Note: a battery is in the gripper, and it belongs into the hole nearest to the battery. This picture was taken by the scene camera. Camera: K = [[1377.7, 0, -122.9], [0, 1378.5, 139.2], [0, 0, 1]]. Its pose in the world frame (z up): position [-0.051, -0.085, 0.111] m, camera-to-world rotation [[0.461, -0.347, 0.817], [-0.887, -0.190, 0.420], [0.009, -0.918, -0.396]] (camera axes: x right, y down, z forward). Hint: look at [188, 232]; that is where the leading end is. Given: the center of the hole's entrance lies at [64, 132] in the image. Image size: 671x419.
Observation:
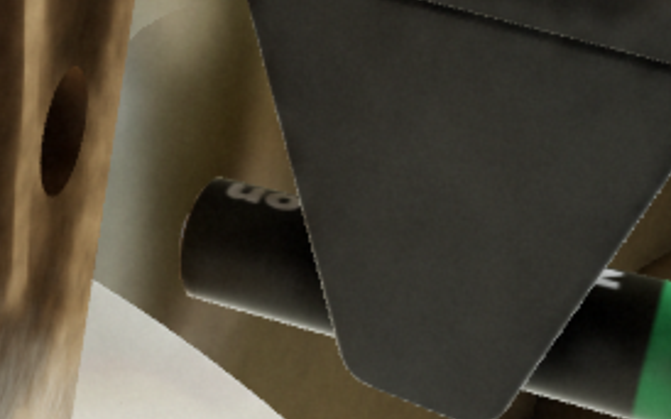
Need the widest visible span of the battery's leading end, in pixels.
119
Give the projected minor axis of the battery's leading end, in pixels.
37
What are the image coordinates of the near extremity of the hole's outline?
[44, 126]
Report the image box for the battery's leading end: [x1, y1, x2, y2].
[163, 174, 210, 289]
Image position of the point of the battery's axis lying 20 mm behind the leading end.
[435, 295]
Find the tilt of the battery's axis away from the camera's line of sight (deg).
72.1
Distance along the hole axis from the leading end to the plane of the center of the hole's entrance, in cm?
1.06 cm
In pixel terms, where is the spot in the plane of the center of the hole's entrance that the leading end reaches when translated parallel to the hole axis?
[69, 205]
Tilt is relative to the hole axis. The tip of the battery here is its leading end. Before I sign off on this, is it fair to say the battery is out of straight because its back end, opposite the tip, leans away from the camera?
No
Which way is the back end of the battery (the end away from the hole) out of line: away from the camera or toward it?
Toward it
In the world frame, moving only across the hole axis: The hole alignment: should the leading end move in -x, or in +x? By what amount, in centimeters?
0.26 cm -x
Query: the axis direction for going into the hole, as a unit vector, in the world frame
[0.00, 1.00, 0.00]
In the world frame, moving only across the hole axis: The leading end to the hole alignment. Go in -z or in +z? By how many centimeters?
0.80 cm +z
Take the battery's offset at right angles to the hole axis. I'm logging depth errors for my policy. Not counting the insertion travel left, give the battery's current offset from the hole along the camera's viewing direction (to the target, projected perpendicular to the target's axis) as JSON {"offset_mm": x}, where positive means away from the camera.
{"offset_mm": 5.8}
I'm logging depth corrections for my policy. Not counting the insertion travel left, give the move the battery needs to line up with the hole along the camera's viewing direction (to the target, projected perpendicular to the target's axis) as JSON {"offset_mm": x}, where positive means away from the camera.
{"offset_mm": -5.8}
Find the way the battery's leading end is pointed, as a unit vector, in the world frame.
[0.11, 0.99, -0.02]
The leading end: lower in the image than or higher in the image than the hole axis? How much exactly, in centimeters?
0.61 cm lower
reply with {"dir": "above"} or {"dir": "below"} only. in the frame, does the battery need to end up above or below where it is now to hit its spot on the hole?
{"dir": "above"}
